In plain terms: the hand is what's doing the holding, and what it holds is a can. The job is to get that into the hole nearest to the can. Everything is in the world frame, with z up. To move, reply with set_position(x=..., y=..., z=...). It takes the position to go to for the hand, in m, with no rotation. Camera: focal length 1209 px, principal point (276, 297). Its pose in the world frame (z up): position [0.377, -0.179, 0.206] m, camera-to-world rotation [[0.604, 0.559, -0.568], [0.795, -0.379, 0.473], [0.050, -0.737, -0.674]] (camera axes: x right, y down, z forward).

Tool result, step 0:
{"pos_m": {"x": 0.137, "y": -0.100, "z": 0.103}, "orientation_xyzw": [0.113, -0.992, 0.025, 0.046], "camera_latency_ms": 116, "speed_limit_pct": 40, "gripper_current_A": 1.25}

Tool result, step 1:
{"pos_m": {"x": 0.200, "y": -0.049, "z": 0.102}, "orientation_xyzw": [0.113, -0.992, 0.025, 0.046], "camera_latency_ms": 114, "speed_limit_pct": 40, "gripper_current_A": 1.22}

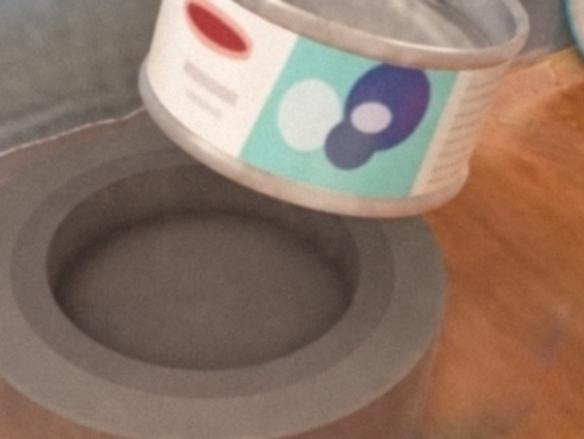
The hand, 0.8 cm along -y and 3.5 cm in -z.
set_position(x=0.200, y=-0.057, z=0.067)

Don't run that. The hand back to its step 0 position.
set_position(x=0.137, y=-0.100, z=0.103)

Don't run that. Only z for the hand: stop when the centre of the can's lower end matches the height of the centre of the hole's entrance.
set_position(x=0.200, y=-0.049, z=0.064)
